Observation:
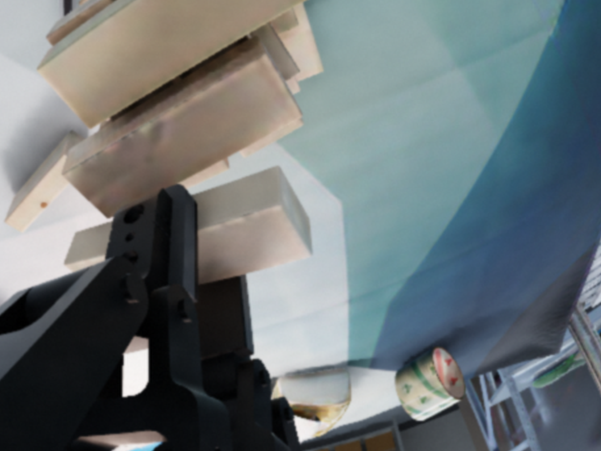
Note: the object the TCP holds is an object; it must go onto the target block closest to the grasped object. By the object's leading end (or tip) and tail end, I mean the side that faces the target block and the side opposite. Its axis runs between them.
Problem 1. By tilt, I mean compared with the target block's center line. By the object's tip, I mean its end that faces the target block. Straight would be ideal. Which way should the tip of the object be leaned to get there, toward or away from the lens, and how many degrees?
Away from the lens, 3.9°
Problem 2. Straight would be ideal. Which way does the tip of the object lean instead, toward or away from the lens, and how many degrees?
Toward the lens, 3.9°
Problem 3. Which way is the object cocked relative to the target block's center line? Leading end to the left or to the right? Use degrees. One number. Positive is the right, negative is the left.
8.9
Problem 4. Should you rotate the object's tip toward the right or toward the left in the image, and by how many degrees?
Toward the left, 8.9°
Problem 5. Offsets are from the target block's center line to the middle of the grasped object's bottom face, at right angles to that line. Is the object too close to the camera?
No.
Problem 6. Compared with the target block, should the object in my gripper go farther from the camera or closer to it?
It should go closer to the camera.
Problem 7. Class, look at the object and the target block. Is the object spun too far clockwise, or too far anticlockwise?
clockwise
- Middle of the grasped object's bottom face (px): (184, 227)
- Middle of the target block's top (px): (177, 147)
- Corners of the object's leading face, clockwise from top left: (74, 231), (279, 163), (310, 218), (117, 270)
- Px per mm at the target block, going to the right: 3.3
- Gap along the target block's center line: 10.7 mm
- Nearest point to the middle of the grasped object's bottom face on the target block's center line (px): (177, 169)
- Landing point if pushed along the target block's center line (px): (183, 204)
